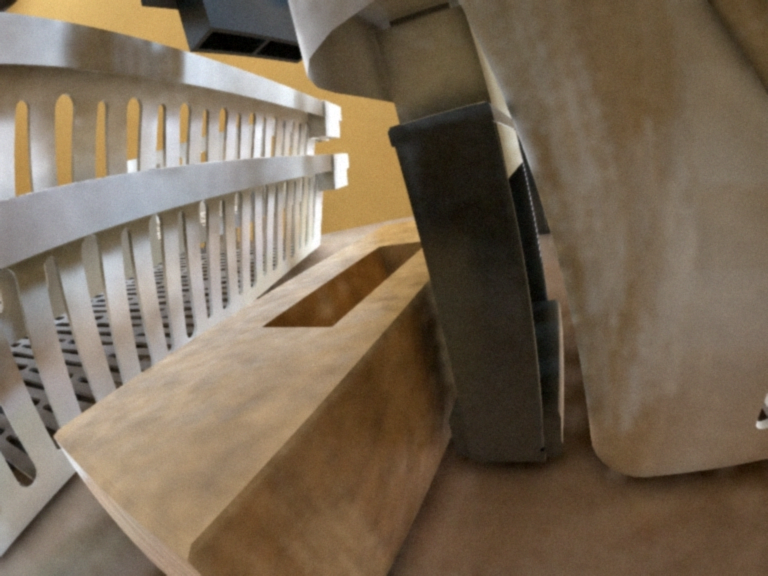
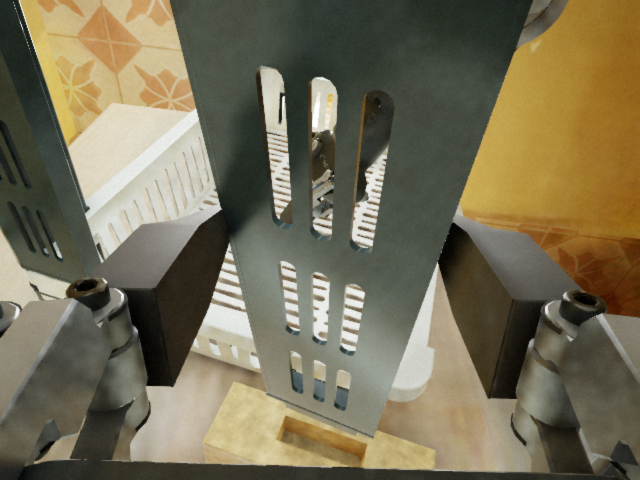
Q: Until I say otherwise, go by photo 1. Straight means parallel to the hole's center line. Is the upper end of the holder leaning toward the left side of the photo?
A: Yes
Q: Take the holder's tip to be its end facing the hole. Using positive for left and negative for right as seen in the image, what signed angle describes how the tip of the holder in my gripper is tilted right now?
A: -8°
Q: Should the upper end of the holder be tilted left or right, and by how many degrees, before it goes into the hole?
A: Right, 8 degrees
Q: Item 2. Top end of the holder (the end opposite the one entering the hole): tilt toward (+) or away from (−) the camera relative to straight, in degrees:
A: -8°
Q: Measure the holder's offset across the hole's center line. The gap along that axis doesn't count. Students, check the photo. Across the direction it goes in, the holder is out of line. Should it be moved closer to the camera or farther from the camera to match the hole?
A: Closer
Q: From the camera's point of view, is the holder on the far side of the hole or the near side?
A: The far side
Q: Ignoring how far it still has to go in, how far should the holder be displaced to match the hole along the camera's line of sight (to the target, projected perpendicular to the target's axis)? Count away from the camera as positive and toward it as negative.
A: -9 mm
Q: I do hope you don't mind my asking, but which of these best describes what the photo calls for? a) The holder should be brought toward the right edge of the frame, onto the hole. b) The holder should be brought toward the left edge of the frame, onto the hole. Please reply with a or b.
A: a
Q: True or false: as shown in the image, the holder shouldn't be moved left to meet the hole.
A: True
